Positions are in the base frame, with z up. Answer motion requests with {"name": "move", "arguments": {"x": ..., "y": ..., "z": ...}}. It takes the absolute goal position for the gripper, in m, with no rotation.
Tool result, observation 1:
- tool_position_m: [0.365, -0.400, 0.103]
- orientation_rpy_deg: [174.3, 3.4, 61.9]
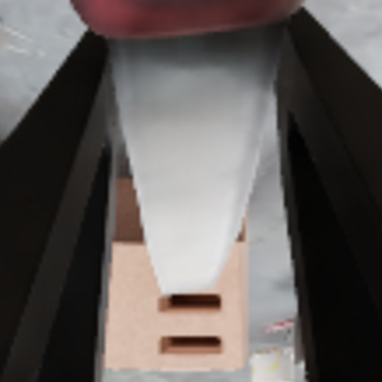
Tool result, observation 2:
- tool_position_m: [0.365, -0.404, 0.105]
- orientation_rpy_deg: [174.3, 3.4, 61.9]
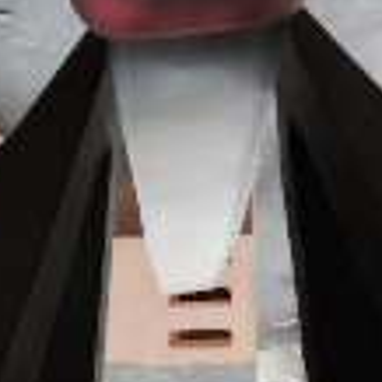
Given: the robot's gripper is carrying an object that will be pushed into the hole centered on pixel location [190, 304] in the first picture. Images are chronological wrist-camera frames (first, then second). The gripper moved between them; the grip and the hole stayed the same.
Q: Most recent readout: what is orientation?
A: [174.3, 3.4, 61.9]

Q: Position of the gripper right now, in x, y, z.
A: [0.365, -0.404, 0.105]

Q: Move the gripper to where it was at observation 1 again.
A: {"name": "move", "arguments": {"x": 0.365, "y": -0.400, "z": 0.103}}
